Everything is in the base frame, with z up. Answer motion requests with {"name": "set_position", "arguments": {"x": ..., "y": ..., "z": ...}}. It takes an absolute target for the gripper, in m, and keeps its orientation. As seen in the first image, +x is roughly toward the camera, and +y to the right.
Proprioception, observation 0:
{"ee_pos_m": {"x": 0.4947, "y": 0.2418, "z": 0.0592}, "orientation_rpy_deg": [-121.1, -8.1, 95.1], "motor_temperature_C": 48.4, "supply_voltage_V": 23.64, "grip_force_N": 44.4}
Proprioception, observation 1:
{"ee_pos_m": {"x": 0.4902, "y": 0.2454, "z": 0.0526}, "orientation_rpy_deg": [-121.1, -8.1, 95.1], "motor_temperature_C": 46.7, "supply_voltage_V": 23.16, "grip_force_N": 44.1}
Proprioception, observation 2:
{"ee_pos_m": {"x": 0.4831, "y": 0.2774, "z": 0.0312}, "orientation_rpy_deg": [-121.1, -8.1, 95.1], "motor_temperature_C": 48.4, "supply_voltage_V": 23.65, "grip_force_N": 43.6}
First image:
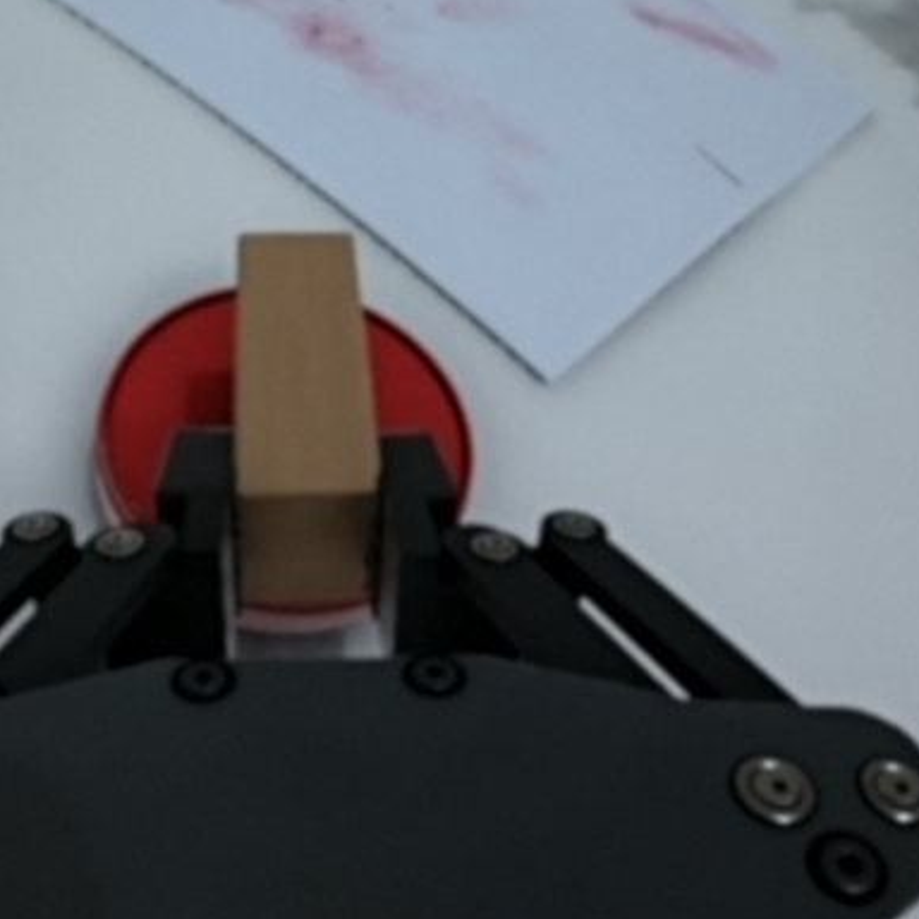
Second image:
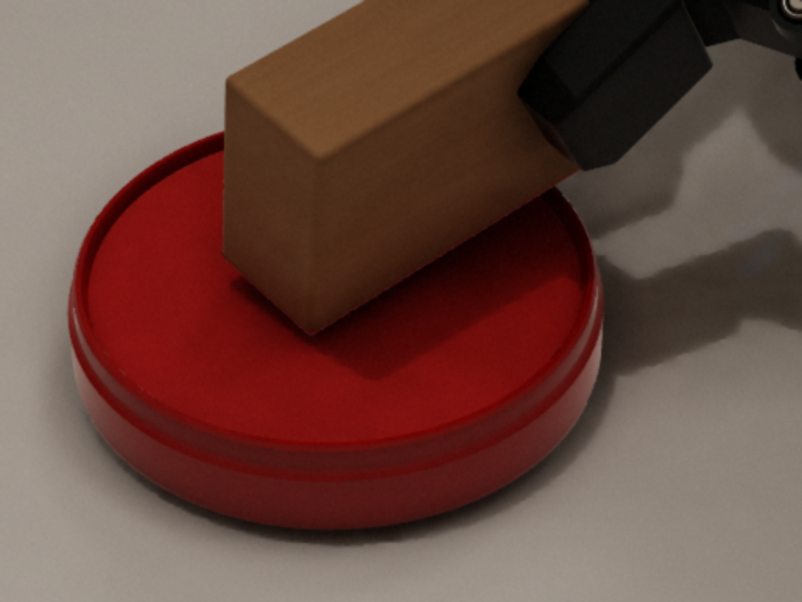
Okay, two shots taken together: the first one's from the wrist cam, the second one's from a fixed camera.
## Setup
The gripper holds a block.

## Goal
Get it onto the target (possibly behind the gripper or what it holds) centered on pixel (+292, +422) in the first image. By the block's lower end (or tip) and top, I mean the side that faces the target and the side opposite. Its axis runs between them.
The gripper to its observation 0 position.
{"name": "set_position", "arguments": {"x": 0.4947, "y": 0.2418, "z": 0.0592}}
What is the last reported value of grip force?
43.6 N
